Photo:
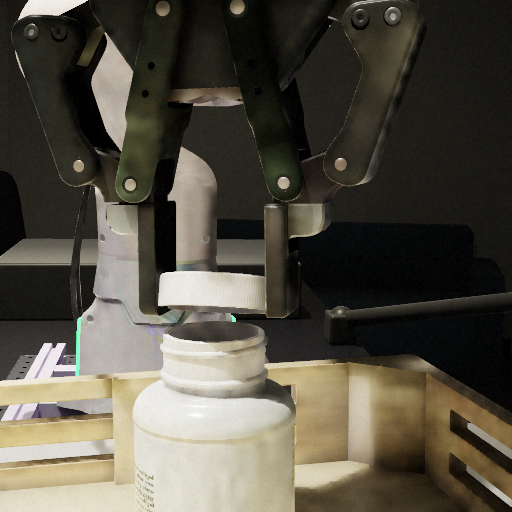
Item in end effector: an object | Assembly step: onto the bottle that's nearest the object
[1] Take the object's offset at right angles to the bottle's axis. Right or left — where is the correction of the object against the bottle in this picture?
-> Left
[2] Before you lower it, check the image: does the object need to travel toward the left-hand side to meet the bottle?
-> Yes
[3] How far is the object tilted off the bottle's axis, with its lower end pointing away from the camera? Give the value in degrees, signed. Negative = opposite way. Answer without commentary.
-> -14.3
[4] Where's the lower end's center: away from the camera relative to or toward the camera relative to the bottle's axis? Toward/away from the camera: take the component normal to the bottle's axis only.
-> Toward
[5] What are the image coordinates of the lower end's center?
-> (217, 309)
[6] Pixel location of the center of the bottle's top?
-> (213, 331)
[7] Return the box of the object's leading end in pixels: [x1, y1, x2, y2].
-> [158, 305, 276, 313]
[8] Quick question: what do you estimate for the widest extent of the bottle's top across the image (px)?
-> 101 px
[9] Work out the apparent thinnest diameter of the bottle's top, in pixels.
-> 22 px
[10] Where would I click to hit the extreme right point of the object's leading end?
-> (276, 312)
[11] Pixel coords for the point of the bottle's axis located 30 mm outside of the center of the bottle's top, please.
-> (213, 245)
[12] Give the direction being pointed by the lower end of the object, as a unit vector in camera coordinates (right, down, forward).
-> [-0.05, 0.99, -0.11]
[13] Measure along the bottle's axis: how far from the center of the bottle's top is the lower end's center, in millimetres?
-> 8 mm
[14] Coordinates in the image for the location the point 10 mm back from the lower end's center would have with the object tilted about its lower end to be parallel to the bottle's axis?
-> (217, 280)
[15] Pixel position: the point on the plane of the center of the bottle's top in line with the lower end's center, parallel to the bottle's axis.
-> (217, 332)
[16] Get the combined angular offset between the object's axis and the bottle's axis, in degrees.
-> 14.7°
